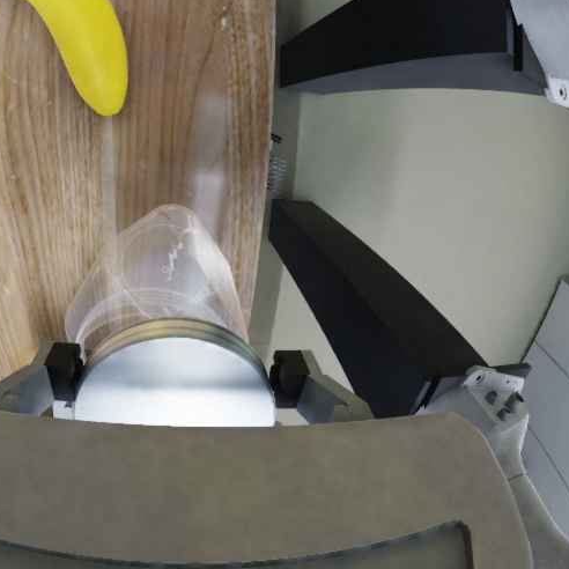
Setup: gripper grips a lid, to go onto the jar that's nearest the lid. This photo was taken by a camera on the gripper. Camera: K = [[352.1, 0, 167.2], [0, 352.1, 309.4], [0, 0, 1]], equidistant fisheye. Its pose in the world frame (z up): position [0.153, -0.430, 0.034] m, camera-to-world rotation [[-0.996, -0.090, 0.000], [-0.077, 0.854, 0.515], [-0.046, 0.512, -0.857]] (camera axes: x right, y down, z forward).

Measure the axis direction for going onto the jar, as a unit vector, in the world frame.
[0.00, 0.00, -1.00]

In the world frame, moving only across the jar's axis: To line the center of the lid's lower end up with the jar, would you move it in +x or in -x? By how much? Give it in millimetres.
+x, 11.1 mm

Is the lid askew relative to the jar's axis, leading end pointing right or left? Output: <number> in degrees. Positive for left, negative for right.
1

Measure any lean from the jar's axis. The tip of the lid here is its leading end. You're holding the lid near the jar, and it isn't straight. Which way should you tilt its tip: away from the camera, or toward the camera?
toward

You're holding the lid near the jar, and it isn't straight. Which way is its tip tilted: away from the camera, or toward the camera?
away

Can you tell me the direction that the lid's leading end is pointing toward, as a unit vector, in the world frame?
[0.01, 0.17, -0.99]

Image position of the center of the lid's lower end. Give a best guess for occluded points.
(174, 405)

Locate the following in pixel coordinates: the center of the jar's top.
(150, 383)

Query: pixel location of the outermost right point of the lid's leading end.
(267, 409)

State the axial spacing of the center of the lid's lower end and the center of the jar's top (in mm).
13.2 mm

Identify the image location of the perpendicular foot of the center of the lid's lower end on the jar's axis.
(148, 403)

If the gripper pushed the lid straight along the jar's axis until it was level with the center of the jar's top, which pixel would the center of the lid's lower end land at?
(174, 384)

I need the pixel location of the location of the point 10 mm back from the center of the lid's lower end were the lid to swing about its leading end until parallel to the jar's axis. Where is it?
(173, 422)
